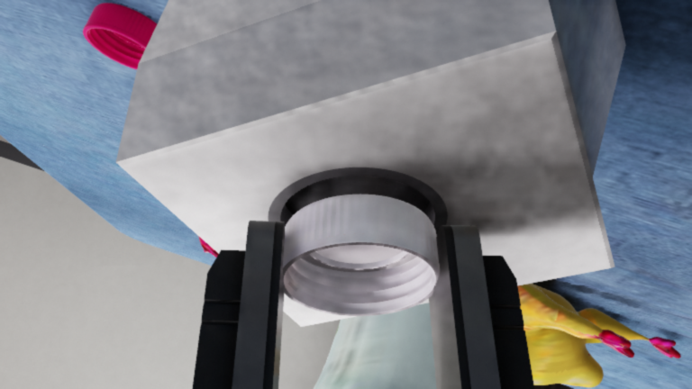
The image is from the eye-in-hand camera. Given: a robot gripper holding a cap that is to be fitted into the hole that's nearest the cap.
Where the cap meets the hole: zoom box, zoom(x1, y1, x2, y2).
zoom(280, 50, 610, 380)
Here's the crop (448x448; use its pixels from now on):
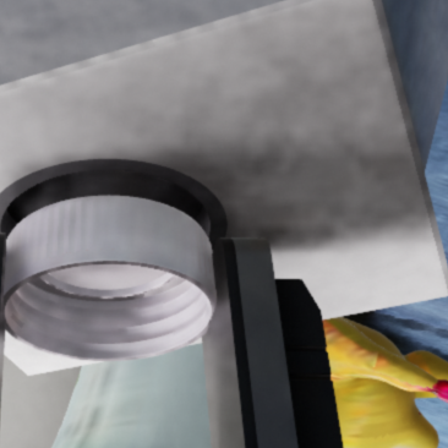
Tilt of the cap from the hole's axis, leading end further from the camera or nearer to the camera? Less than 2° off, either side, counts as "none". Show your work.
If it were straight, the cap would be seen about 58° from end-on
It's seen about 59° from end-on
Its rear end leans 59 - 58 = 1° further from the camera, so its leading end points nearer to the camera
Answer: none
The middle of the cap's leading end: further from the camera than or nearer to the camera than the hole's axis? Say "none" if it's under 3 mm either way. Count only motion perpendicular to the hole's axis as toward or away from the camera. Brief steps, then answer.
Leading end at [107, 249], hole at [105, 232]
Gap along the axis ≈ 4.0 mm
Pushed straight in, it lands at [106, 227]
Its miss has a component of 5.3 px nearer to the camera
Scale that way ≈ 3.5 px/mm
Offset = 5.3 / 3.5 = 1.5 mm
Answer: none
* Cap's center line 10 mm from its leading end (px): [107, 307]
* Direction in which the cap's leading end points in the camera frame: [0.00, -0.83, 0.56]
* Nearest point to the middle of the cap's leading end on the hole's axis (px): [105, 254]
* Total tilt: 1°
